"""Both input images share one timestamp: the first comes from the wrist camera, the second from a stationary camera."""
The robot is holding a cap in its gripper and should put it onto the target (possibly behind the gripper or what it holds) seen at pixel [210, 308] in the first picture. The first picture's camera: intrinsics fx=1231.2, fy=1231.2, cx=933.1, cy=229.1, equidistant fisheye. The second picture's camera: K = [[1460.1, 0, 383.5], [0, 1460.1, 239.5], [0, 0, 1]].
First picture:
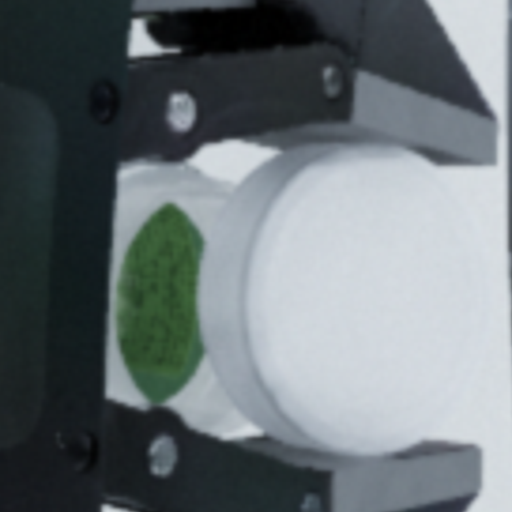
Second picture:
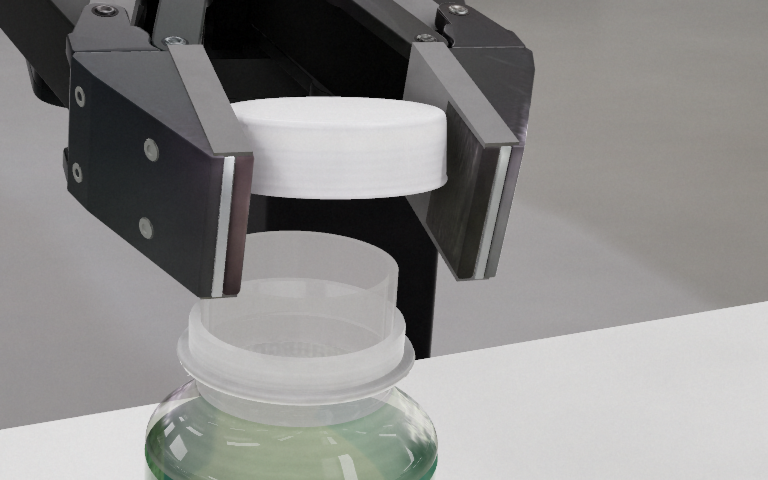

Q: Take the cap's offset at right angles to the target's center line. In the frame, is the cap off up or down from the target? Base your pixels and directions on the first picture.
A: up
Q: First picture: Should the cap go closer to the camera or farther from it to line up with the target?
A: Closer
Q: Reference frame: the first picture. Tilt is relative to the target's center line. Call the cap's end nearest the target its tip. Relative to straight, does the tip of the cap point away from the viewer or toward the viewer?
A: away
